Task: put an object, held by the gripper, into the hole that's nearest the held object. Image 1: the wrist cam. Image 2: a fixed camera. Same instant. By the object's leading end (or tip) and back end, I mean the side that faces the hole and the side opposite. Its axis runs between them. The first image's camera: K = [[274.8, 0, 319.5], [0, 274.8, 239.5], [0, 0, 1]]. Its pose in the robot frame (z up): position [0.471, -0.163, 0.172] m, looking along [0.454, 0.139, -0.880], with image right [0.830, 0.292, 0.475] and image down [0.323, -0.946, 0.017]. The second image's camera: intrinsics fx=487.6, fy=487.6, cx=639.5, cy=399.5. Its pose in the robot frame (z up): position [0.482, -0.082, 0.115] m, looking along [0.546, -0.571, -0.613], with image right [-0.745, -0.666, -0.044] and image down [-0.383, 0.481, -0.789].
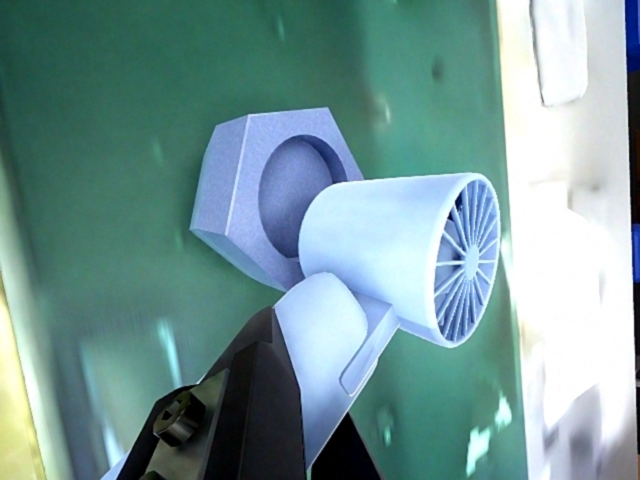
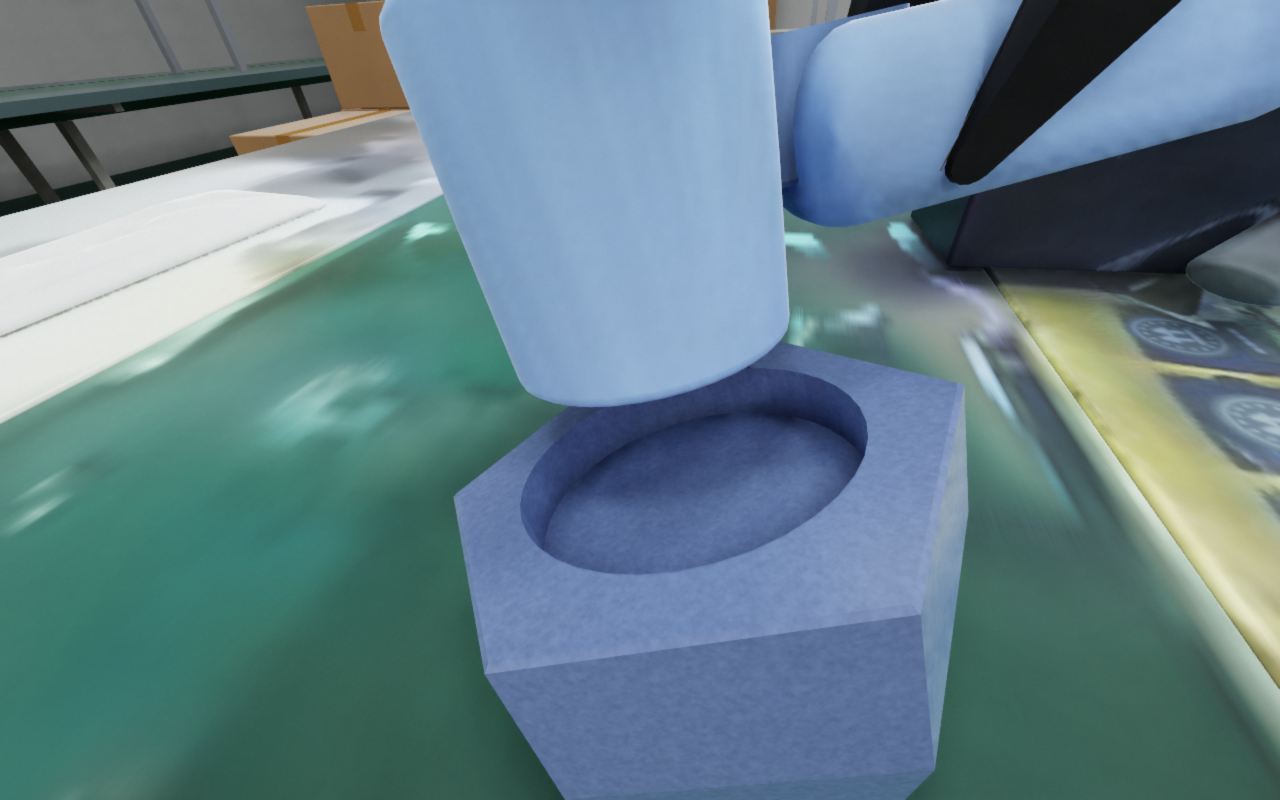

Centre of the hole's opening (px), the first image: (311, 200)
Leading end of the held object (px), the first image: (342, 240)
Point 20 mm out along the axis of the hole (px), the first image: (345, 201)
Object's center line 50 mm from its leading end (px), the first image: (454, 259)
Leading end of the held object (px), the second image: (651, 342)
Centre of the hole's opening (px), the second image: (681, 443)
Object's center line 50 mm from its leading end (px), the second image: (579, 33)
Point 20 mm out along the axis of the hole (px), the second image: (647, 333)
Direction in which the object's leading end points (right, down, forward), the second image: [0.22, 0.87, 0.44]
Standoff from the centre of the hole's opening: 12 mm
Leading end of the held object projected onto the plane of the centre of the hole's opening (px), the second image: (668, 398)
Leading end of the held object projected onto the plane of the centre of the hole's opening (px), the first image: (322, 237)

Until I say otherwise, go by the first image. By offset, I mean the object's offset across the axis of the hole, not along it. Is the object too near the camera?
No

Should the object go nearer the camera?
Yes

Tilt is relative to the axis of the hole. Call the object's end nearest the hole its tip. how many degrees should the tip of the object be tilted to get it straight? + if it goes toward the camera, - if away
+5°

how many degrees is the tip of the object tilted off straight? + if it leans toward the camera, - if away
-5°

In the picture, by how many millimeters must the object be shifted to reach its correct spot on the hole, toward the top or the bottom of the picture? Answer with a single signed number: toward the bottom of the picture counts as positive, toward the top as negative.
-17 mm

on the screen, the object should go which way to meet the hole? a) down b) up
b

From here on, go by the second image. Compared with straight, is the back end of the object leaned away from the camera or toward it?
Toward the camera
